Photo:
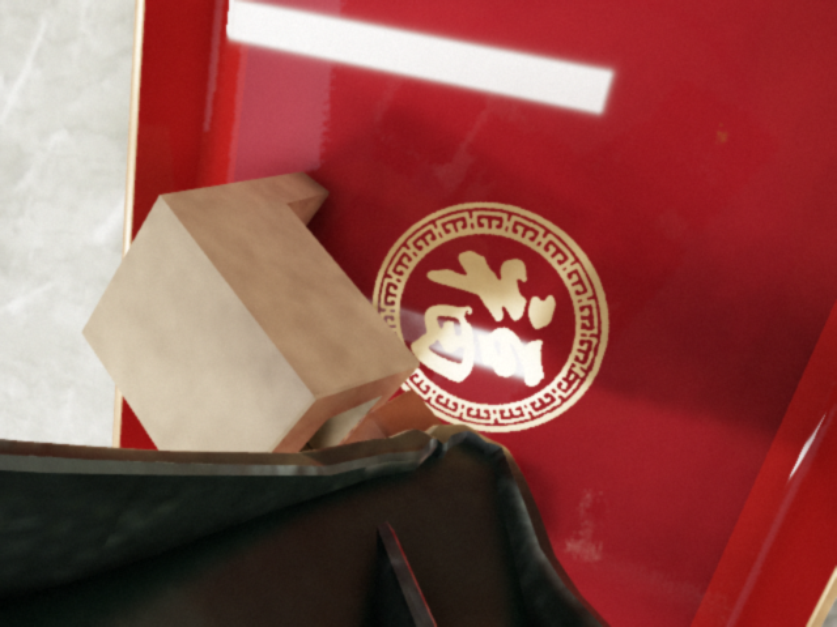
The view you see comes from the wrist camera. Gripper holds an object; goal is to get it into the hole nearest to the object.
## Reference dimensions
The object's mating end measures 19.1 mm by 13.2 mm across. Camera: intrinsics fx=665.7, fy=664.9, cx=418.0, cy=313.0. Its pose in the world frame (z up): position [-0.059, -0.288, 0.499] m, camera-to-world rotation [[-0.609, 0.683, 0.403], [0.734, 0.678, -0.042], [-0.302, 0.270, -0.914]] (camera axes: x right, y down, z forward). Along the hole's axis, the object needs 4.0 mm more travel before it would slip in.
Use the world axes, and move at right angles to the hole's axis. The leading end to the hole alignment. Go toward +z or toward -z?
-z
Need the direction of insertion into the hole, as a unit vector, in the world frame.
[0.00, -0.96, -0.27]
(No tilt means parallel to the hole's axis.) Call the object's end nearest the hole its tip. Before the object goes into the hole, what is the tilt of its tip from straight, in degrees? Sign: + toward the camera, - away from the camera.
-3.9°
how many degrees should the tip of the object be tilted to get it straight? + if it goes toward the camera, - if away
+3.9°
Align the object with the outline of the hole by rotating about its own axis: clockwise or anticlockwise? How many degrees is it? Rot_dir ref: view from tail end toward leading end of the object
0.4° clockwise
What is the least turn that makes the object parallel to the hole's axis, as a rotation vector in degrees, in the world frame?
[-3, 1, -2]
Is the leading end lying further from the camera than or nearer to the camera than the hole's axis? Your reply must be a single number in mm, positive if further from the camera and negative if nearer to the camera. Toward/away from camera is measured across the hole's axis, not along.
-8.6
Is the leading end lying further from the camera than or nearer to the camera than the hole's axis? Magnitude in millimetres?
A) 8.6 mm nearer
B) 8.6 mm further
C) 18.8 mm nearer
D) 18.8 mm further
A
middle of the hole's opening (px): (326, 440)
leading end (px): (360, 427)
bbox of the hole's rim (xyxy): [275, 396, 381, 479]
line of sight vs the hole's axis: 76.9°
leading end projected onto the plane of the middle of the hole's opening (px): (347, 409)
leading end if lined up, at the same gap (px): (338, 457)
